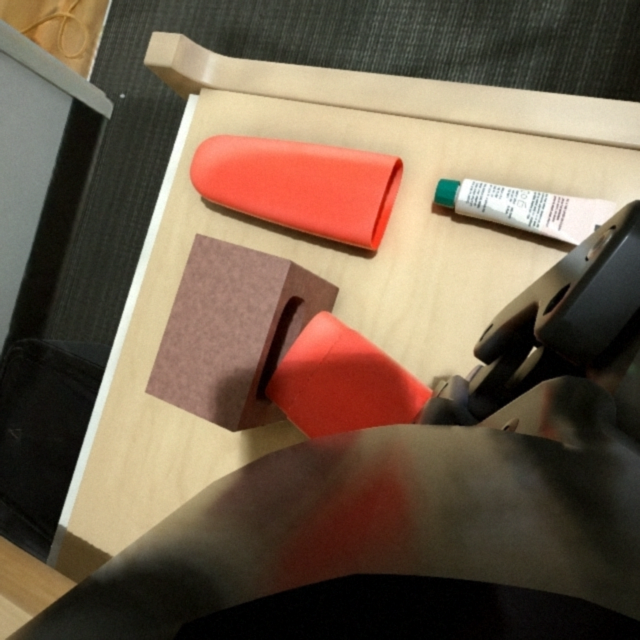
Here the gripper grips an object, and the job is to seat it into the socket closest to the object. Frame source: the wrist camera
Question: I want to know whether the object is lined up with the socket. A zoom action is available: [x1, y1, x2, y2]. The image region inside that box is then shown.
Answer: [220, 230, 450, 460]
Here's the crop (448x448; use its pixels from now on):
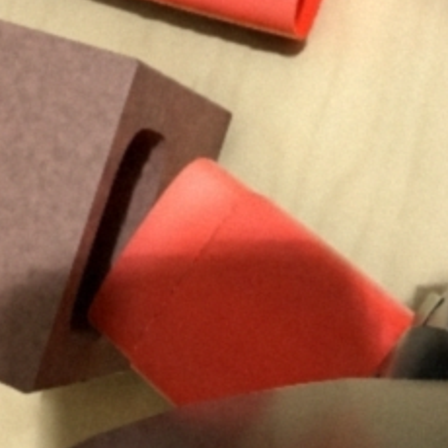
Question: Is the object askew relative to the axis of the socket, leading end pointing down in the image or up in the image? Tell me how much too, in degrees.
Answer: 19 degrees up
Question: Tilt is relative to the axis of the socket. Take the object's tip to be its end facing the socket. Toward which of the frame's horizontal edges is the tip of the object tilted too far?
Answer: Toward the top edge
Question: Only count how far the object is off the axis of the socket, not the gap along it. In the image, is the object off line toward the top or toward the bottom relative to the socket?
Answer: Toward the top
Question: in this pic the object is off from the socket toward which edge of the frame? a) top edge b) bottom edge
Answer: a
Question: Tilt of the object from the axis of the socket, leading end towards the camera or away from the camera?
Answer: away
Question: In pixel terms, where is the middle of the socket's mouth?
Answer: (120, 236)
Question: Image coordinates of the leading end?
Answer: (152, 240)
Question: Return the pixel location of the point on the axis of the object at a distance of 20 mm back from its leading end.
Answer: (224, 302)
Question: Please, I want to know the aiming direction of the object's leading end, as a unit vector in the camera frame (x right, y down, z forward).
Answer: [-0.72, -0.56, 0.41]
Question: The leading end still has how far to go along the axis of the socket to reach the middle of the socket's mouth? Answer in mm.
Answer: 6.8 mm
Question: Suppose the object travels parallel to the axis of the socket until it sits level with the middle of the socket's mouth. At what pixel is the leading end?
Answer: (123, 230)
